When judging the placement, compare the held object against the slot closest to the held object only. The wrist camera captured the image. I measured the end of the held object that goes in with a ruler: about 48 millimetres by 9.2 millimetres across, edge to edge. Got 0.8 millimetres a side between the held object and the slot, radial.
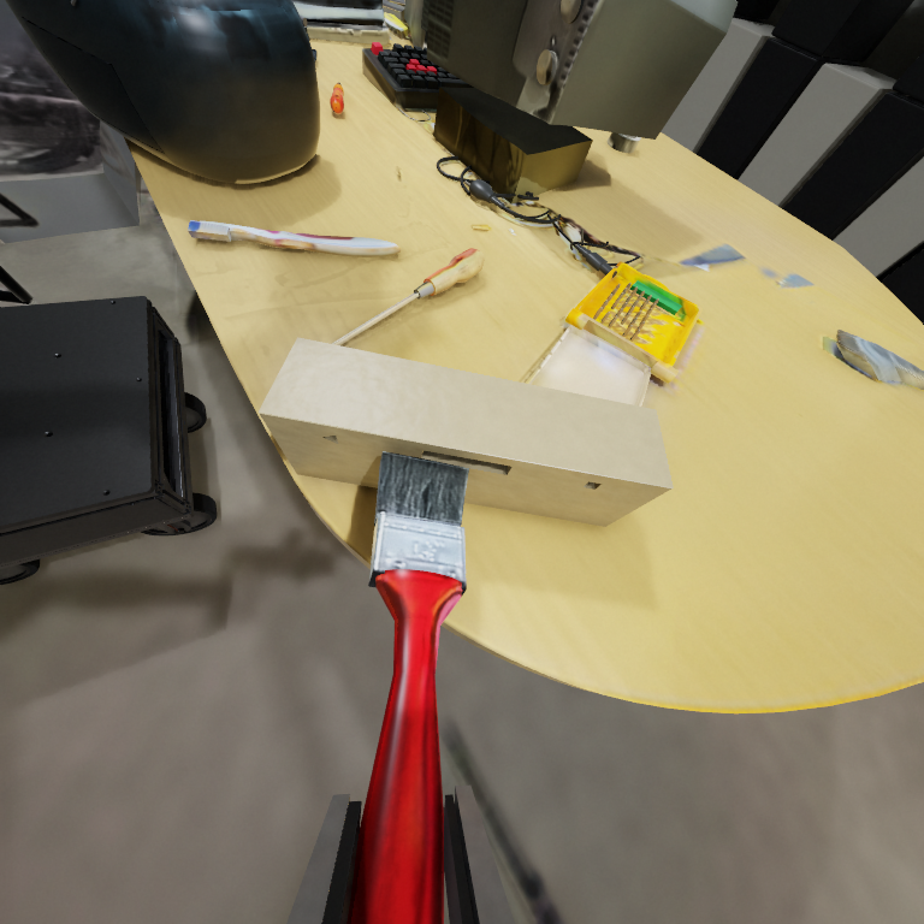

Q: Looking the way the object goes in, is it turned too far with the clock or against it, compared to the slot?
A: With it
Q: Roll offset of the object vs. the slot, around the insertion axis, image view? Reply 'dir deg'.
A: cw 8
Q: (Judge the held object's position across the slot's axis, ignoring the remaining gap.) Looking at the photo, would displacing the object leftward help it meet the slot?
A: No
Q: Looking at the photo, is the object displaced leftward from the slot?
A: Yes
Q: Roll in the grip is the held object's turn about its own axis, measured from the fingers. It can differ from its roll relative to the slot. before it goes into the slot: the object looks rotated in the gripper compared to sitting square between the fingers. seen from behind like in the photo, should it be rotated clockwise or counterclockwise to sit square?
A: counterclockwise
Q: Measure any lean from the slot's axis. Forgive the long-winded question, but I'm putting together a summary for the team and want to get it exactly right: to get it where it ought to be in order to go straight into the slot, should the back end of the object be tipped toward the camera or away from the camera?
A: Away
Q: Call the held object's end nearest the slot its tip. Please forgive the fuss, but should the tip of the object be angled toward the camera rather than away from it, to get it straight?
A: Yes
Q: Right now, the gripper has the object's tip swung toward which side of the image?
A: Left
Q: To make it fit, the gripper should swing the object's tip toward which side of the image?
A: Right
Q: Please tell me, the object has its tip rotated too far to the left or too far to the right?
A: Too far to the left.
